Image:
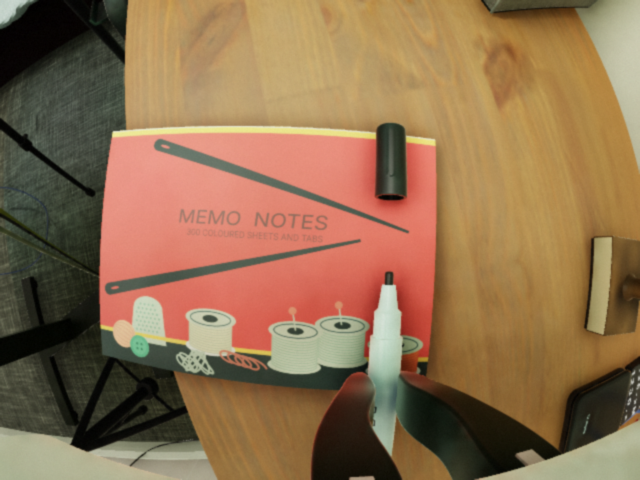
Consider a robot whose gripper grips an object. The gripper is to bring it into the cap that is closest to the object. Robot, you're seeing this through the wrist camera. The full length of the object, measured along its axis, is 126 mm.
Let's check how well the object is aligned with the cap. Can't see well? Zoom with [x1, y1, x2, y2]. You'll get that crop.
[270, 130, 490, 350]
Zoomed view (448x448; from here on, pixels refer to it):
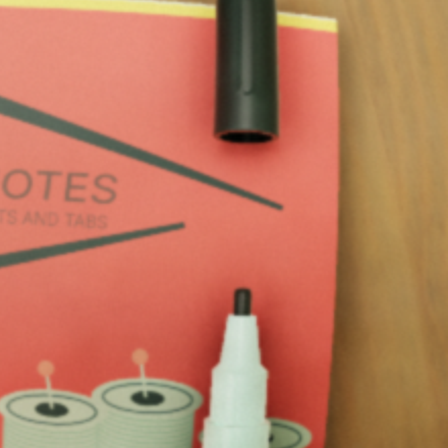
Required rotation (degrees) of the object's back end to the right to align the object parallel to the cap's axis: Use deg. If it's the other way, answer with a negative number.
-1
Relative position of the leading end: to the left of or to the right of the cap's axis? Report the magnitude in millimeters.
0.4 mm right
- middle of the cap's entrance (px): (246, 137)
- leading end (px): (243, 287)
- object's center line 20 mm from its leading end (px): (239, 379)
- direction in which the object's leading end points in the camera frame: [0.04, -1.00, 0.08]
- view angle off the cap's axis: 78 degrees
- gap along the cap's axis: 33.4 mm
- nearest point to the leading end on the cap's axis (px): (241, 287)
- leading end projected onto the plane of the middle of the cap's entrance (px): (248, 135)
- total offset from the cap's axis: 2.3 mm
